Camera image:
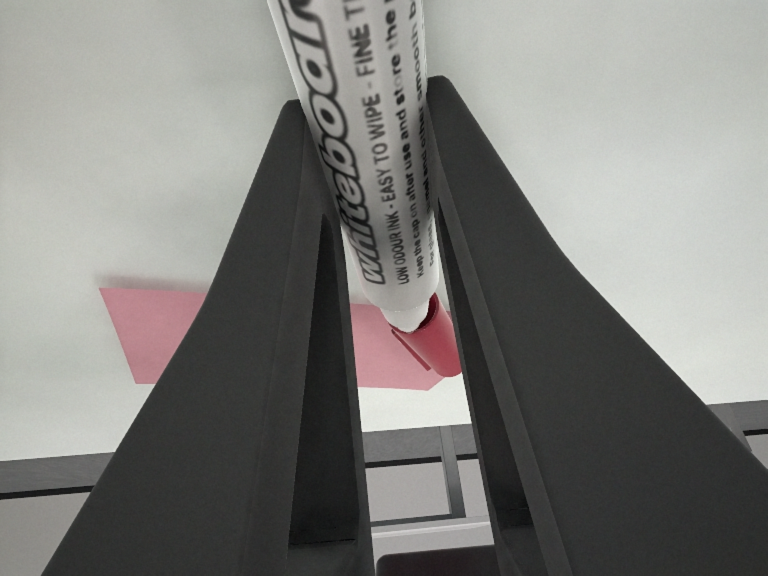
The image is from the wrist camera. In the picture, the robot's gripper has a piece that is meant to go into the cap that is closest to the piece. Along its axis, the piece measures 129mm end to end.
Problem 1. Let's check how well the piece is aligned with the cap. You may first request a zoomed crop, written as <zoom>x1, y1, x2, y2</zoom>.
<zoom>280, 220, 490, 430</zoom>
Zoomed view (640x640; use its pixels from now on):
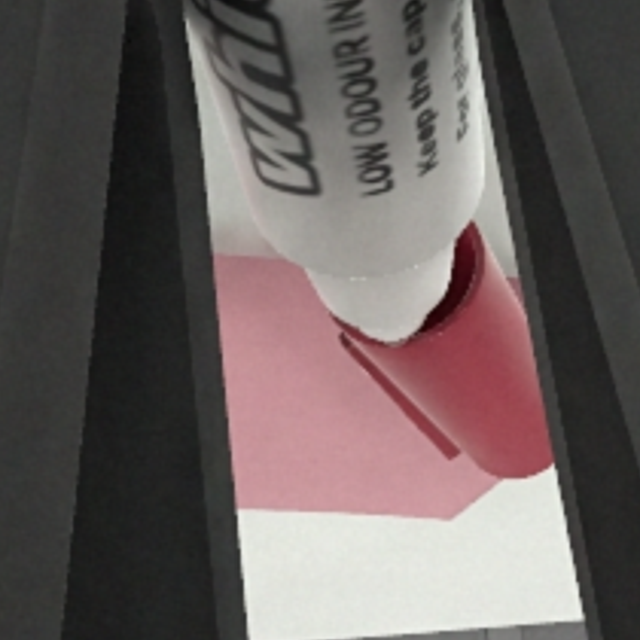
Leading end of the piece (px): [396, 342]
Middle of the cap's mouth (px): [400, 266]
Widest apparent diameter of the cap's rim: 152 px
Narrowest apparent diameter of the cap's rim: 130 px
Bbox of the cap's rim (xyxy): [329, 198, 474, 337]
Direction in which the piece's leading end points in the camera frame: [0.13, 0.53, 0.83]
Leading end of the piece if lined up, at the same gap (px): [384, 245]
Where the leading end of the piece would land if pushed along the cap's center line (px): [412, 361]

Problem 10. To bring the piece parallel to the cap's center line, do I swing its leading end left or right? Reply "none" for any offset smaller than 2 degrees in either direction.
Right

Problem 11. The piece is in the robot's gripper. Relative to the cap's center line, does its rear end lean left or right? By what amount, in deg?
13 degrees right

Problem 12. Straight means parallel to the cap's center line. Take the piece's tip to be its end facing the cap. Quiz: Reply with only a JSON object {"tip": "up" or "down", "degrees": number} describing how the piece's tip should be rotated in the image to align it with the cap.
{"tip": "up", "degrees": 4}

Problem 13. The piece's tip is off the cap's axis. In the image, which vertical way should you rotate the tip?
Up

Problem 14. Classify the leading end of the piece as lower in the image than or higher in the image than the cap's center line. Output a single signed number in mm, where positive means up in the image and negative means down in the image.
-9.3

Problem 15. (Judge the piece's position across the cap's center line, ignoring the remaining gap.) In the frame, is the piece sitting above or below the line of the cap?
Below
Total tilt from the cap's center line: 14 degrees
